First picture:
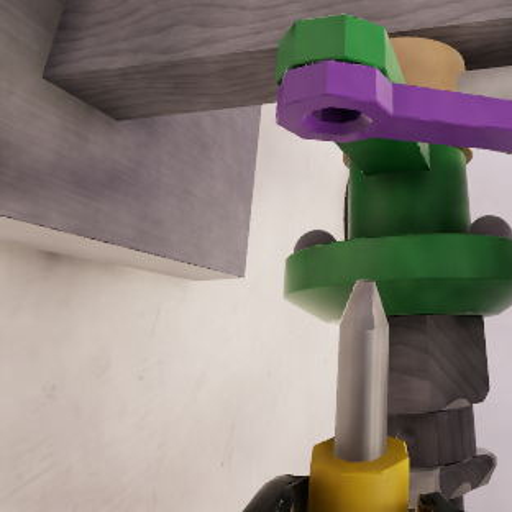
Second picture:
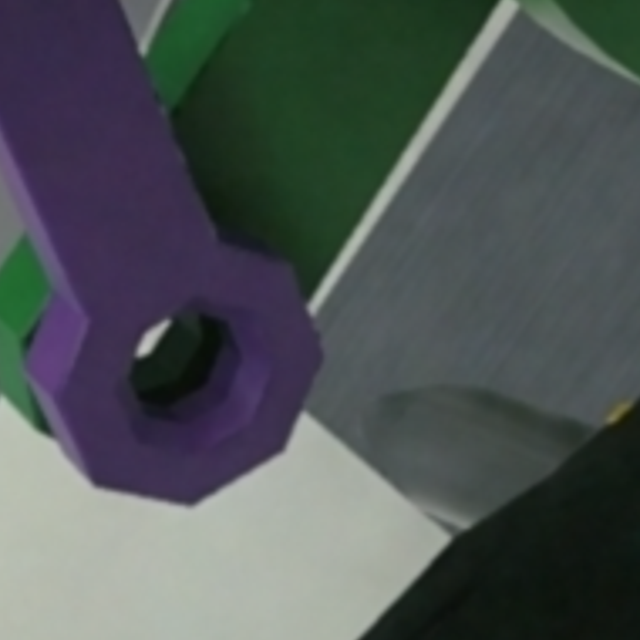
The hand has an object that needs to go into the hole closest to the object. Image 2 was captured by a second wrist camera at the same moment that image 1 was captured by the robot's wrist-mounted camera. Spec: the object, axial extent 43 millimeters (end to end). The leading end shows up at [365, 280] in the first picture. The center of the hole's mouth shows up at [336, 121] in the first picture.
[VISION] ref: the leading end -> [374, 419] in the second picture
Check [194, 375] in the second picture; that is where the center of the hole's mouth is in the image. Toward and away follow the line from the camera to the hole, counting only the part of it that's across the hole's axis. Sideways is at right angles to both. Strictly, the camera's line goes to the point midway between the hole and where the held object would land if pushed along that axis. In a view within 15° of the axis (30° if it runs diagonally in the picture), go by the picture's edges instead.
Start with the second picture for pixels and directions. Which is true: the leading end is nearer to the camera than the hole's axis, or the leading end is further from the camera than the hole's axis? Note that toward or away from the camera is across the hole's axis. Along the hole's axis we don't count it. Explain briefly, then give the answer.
The second picture: leading end at [374, 419], hole at [194, 375]
The first picture: leading end at [365, 280], hole at [336, 121]
Let g be the gap along the axis, d the offset away from the second picture's camera, and s the offset downward in the second picture
s ≈ -4.9 mm
In the second picture it looks 9.4 mm out along the axis: 0.55 g + 0.83 d + 0.02 s = 9.4
In the first picture it looks 23.3 mm out along the axis: 0.92 g + 0.07 d - 0.38 s = 23.3
Solving: g = 23.6 mm, d = -4.2 mm
Answer: Nearer
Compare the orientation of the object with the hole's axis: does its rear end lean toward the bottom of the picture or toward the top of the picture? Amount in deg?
Up, 12°
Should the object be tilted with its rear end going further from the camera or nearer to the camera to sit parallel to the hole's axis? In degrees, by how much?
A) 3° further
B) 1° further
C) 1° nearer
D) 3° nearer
D
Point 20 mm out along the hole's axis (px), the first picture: [332, 251]
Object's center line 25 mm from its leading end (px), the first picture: [359, 475]
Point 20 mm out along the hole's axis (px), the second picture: [336, 496]
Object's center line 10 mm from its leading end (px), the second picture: [488, 462]
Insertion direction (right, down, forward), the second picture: [-0.53, -0.33, 0.78]
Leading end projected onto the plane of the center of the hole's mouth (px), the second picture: [201, 283]
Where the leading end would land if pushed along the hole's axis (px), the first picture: [366, 131]
